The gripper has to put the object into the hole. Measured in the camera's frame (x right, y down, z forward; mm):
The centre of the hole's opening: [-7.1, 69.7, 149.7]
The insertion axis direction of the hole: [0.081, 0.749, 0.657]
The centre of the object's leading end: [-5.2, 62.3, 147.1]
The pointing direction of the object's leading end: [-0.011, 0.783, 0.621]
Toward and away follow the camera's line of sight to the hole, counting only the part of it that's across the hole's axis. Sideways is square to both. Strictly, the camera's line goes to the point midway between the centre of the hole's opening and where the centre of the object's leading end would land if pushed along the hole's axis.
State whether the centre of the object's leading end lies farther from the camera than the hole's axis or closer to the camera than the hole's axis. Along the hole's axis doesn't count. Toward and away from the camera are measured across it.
Farther
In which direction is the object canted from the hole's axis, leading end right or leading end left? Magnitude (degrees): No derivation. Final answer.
Left, 6°
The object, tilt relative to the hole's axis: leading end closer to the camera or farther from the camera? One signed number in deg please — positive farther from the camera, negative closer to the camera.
-1
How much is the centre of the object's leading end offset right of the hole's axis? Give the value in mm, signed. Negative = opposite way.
3.1
